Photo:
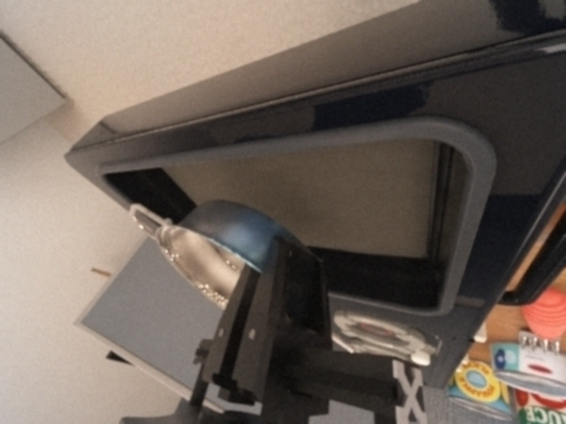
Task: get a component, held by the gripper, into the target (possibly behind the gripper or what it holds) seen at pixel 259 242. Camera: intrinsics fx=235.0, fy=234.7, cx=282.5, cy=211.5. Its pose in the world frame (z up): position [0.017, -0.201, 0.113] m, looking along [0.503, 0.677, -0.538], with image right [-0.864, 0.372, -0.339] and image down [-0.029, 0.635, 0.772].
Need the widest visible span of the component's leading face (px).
146
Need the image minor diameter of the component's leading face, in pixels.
63
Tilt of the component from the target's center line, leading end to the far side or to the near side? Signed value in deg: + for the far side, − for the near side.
4
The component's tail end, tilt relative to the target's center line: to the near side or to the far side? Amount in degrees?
4° to the near side
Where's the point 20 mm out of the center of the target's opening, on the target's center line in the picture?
(247, 269)
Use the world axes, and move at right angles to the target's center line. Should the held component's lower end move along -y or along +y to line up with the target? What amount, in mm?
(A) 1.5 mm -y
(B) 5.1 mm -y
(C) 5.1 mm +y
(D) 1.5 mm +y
C
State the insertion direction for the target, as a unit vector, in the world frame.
[0.00, 0.00, -1.00]
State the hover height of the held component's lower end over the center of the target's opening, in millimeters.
10.5
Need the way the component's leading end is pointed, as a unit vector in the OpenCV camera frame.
[0.48, -0.66, 0.59]
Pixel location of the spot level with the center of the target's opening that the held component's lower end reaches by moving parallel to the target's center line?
(264, 239)
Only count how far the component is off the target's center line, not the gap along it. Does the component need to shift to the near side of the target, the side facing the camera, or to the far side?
far
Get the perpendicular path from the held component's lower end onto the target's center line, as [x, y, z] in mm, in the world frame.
[6.6, 5.1, 0.0]
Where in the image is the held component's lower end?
(258, 253)
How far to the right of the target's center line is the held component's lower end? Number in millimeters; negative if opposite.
2.0
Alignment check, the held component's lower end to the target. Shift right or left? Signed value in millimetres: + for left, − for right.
2.0
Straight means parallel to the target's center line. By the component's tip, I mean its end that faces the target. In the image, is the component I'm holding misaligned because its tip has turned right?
Yes
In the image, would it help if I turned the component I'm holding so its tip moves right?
No
